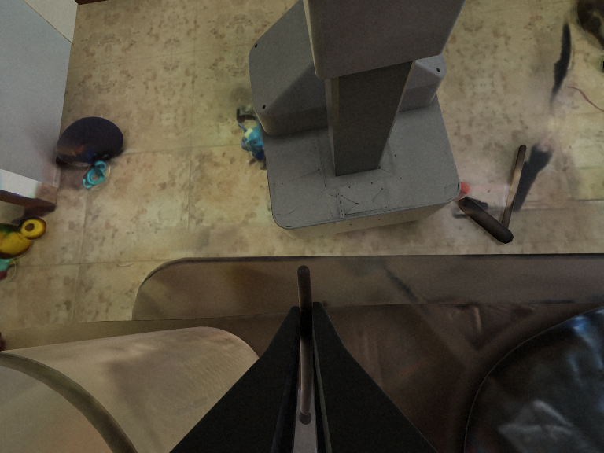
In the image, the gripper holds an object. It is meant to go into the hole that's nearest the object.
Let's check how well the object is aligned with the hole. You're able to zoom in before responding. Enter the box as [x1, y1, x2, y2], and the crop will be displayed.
[240, 353, 340, 453]
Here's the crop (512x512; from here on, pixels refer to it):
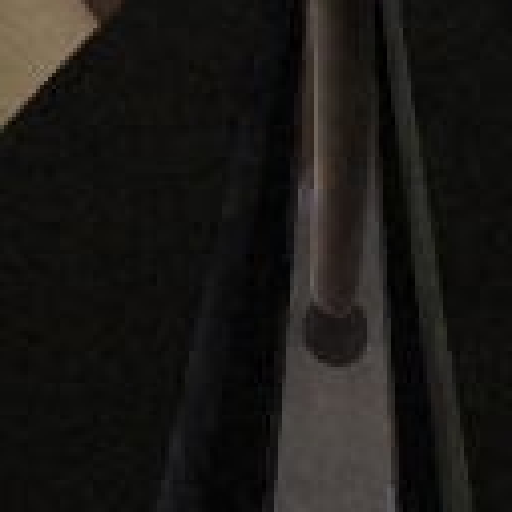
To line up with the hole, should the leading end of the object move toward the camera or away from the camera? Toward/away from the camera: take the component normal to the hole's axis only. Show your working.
Leading end at (336, 299), hole at (335, 330)
Gap along the axis ≈ 12.2 mm
Pushed straight in, it lands at (338, 350)
Its miss has a component of 19.7 px toward the camera
Scale that way ≈ 10.38 px/mm
Offset = 19.7 / 10.38 = 1.9 mm
Final answer: away
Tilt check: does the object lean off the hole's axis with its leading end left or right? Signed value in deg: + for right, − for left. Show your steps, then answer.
Leading end at (336, 299)
50 mm back along its center line: (332, 20)
If it were straight, that would be at (324, 31)
The difference has a component of 7.6 px right
At about 11.97 px/mm, that's 7.6 / 11.97 = 0.6 mm
Its rear end leans asin(0.6 / 50) = 1° that way, so its leading end points left
Final answer: -1
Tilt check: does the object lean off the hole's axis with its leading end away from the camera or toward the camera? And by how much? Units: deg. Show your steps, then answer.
Leading end at (336, 299)
50 mm back along its center line: (332, 20)
If it were straight, that would be at (324, 31)
The difference has a component of 11.0 px away from the camera
At about 11.36 px/mm, that's 11.0 / 11.36 = 1.0 mm
Its rear end leans asin(1.0 / 50) = 1° that way, so its leading end points toward the camera
Final answer: toward, 1°
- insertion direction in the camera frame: [0.03, 0.82, 0.58]
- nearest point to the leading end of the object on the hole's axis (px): (333, 279)
